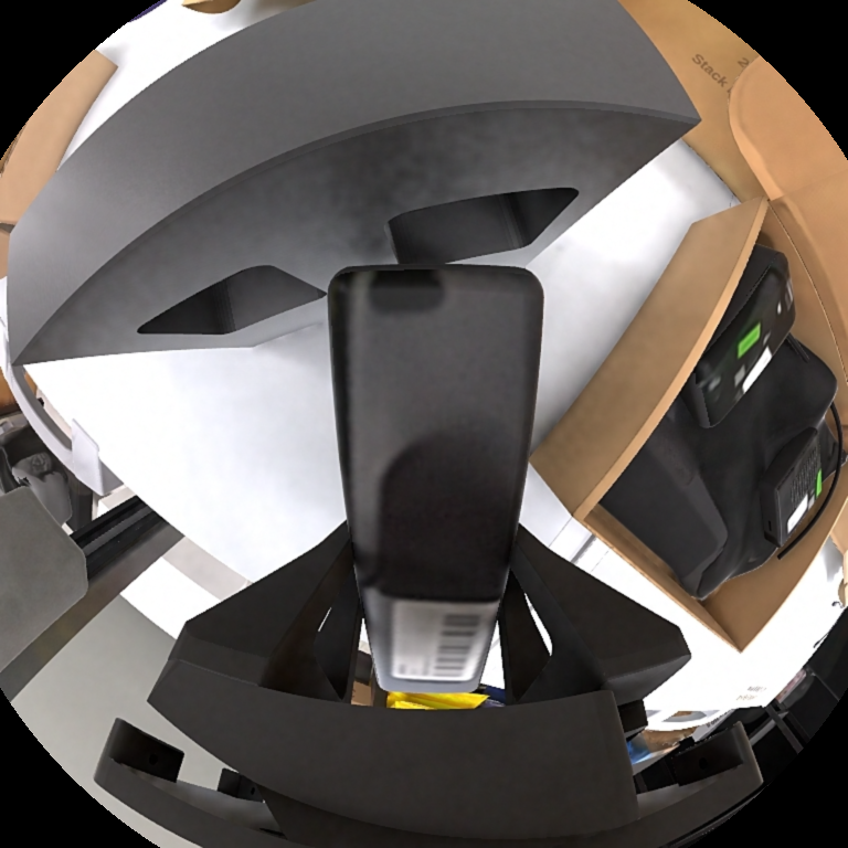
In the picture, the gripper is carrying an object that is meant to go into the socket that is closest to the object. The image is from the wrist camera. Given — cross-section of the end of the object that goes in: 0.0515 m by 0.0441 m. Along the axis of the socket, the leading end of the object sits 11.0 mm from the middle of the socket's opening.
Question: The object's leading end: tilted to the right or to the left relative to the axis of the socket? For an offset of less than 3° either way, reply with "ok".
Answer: Right
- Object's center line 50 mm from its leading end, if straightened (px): [479, 457]
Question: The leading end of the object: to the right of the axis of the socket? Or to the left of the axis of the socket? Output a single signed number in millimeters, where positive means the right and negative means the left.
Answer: -13.5
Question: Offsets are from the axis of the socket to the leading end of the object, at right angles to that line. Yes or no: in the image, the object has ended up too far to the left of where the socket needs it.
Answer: Yes
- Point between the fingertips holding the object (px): [432, 521]
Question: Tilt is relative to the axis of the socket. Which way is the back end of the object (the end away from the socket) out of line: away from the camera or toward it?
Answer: Away from the camera
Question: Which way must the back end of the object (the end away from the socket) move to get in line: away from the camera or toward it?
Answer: Toward it
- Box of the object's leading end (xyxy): [328, 266, 541, 278]
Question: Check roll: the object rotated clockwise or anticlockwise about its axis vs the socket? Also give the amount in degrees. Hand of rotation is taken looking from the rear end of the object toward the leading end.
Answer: Anticlockwise, 1°
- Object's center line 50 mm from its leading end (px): [434, 452]
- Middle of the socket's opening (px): [475, 234]
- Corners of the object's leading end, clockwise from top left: [328, 266], [541, 266], [496, 278], [371, 278]
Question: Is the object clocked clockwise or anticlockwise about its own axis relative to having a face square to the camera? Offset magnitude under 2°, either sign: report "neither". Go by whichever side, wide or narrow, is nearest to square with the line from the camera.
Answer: neither
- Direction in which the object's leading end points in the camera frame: [-0.01, -0.93, -0.36]
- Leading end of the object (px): [434, 271]
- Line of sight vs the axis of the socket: 73°
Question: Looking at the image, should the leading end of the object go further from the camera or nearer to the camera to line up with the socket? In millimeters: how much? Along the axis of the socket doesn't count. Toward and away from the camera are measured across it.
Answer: Further, 13.7 mm
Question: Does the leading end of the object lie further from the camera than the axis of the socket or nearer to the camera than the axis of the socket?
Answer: Nearer
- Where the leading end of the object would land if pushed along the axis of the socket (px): [423, 232]
